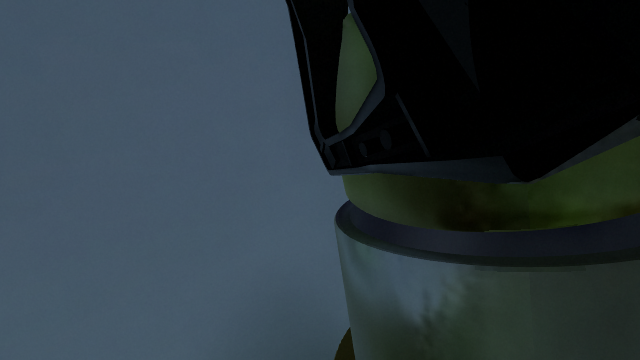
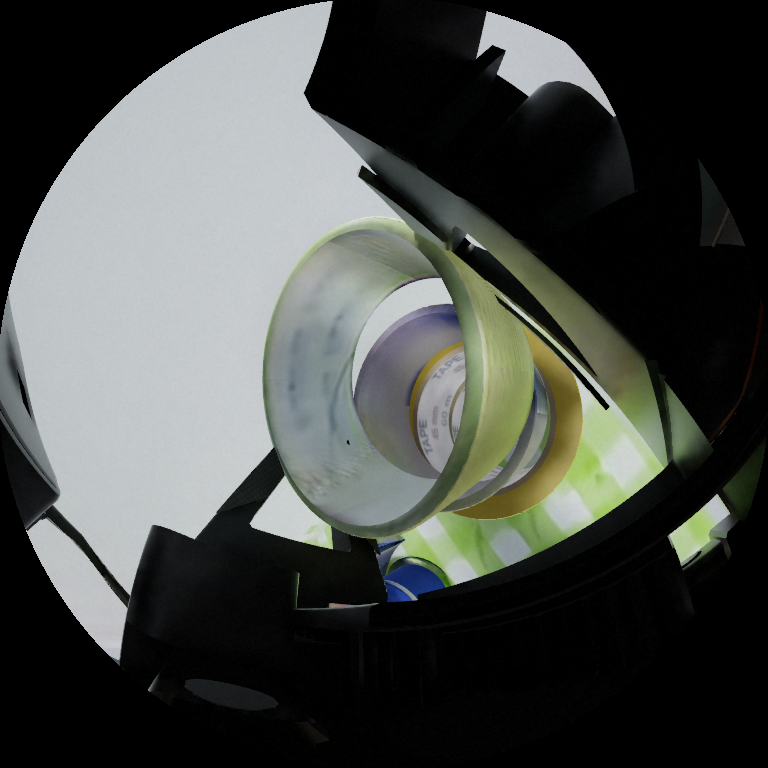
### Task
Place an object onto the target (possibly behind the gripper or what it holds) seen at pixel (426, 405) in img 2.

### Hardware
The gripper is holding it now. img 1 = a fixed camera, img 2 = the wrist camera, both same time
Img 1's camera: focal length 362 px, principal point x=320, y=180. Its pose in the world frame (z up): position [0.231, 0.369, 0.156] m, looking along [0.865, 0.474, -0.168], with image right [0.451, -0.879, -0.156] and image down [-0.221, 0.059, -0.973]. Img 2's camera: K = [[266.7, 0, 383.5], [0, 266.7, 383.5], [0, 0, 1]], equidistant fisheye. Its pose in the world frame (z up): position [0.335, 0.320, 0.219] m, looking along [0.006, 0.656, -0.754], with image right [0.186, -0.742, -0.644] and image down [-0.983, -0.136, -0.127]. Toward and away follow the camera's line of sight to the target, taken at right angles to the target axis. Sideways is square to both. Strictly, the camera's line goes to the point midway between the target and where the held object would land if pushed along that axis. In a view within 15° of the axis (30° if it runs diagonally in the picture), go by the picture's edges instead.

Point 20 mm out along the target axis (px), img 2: x=395, y=402
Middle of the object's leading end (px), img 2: x=420, y=378
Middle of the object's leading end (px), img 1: x=493, y=161
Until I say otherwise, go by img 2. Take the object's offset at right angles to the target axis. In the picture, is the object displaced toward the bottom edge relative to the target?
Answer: No
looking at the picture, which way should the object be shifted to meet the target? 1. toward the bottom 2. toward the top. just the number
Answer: 1
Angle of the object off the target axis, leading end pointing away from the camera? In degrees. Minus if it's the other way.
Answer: -0.5
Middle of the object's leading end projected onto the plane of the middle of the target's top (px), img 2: x=429, y=380
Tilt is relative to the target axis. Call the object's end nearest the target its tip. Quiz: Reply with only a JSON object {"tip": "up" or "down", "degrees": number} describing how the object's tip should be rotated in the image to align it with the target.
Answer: {"tip": "down", "degrees": 7.8}
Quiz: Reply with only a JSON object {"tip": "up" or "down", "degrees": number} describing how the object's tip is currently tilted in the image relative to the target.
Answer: {"tip": "up", "degrees": 7.8}
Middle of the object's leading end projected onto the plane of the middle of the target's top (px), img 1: x=495, y=186
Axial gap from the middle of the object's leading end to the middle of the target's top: 7.1 mm
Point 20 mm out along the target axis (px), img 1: x=491, y=117
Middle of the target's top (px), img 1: x=497, y=195
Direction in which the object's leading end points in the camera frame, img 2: [0.67, -0.01, 0.74]
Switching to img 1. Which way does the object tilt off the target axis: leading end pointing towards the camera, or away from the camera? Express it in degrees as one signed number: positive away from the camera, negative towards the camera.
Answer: 7.8
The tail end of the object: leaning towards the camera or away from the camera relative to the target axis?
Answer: Towards
